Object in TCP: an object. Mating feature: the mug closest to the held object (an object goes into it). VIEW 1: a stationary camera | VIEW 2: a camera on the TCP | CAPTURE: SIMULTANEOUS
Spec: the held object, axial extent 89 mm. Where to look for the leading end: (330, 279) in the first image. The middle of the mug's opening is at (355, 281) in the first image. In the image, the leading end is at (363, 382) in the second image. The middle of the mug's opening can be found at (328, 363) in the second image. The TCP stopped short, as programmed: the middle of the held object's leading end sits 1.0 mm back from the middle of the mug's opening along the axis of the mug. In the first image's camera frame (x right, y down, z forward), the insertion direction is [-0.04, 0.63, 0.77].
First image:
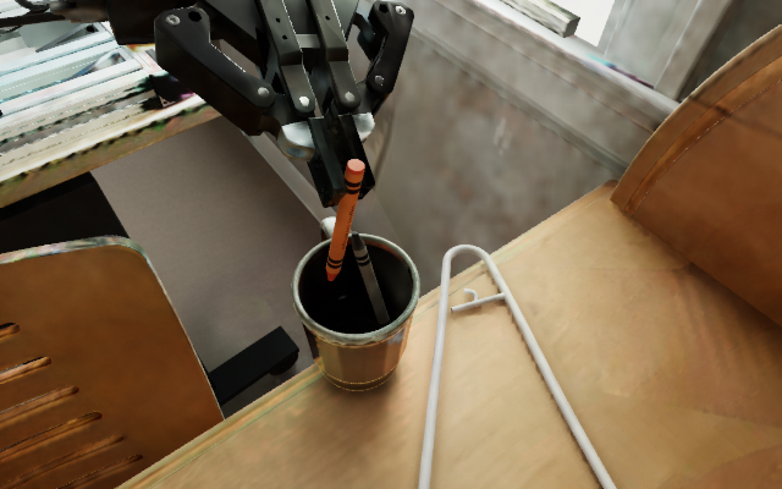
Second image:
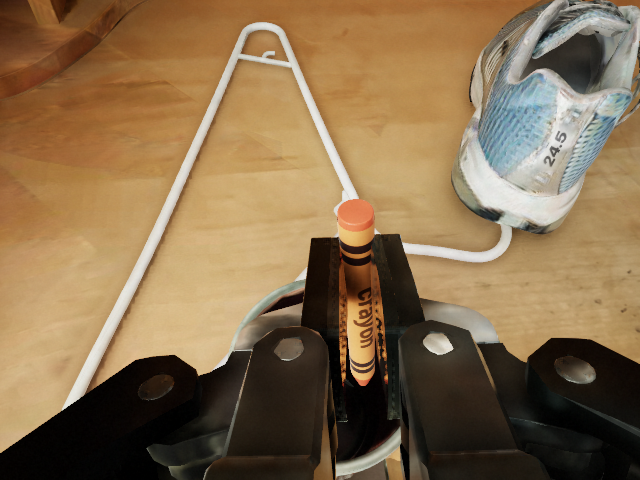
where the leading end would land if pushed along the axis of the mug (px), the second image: (362, 383)
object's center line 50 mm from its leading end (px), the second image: (360, 308)
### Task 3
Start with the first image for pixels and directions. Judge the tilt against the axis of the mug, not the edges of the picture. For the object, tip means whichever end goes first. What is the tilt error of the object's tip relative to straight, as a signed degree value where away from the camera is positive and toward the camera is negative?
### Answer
+1.7°
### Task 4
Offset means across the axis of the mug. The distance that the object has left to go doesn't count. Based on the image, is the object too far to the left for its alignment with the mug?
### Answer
Yes
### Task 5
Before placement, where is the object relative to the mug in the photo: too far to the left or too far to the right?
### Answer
It's too far to the left.
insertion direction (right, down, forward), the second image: [-0.07, 0.57, 0.82]
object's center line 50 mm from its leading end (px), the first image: (343, 223)
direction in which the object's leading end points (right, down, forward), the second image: [0.09, 0.64, 0.76]
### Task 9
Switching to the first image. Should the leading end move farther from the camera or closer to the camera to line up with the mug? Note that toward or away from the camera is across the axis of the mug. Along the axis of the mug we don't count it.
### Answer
closer
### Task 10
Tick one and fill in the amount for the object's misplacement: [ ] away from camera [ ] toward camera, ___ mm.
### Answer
Away from camera, 2.3 mm
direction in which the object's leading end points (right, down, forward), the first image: [-0.22, 0.61, 0.76]
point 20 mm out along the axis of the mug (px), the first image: (355, 260)
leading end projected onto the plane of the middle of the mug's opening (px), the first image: (330, 280)
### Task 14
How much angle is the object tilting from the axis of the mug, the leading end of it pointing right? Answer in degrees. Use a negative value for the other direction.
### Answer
-10.3
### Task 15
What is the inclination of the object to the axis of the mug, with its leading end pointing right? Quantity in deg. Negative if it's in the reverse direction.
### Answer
-10.3
